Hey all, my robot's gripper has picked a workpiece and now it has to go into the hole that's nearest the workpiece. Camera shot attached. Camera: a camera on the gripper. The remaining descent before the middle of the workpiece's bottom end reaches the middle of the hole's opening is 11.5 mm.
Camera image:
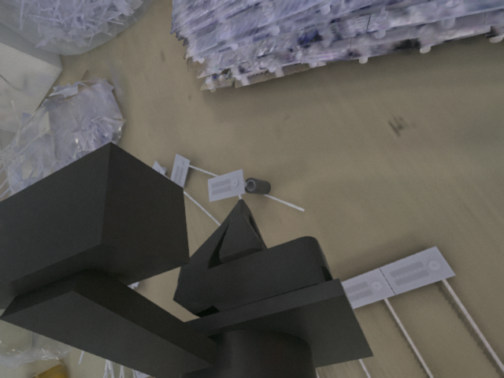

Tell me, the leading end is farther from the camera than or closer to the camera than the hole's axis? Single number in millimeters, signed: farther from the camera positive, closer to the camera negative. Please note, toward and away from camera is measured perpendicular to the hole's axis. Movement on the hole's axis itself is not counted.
0.5

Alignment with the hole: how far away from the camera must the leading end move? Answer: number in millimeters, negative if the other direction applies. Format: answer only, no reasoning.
-0.5

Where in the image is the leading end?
[243, 184]

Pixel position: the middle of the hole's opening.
[250, 185]

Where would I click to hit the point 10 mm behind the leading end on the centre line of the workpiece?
[236, 183]

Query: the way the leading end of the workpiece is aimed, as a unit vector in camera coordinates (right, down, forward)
[0.57, 0.10, 0.82]

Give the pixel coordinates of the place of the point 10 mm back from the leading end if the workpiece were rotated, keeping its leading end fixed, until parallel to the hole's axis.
[237, 183]

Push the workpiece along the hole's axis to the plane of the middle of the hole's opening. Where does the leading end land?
[250, 185]

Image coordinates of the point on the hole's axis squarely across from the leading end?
[244, 184]
